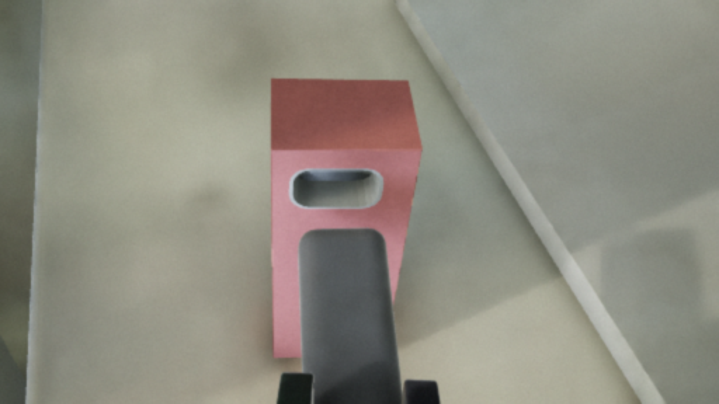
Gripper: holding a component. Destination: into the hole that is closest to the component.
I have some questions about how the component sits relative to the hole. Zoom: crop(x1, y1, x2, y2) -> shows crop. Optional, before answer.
crop(200, 94, 510, 404)
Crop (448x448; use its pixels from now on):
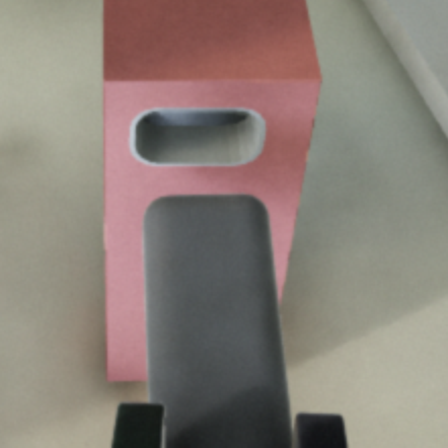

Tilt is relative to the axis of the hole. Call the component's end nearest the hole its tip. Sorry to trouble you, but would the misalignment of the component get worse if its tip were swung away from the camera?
No

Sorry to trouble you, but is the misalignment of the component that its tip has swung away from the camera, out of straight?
No

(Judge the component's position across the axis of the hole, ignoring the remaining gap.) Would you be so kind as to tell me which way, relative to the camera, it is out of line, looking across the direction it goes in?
Away from the camera

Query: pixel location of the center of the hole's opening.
(197, 137)

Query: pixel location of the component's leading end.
(204, 203)

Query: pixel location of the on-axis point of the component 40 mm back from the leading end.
(218, 404)

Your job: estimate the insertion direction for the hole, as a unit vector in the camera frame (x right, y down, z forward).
[-0.08, -0.72, 0.69]

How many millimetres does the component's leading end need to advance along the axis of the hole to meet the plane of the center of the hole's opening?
15 mm

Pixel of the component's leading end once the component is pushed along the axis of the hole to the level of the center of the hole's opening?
(199, 148)

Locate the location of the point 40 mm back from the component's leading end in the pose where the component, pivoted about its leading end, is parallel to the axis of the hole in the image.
(219, 383)

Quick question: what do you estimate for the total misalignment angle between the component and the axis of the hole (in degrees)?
11°

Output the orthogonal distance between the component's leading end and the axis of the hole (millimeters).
3 mm
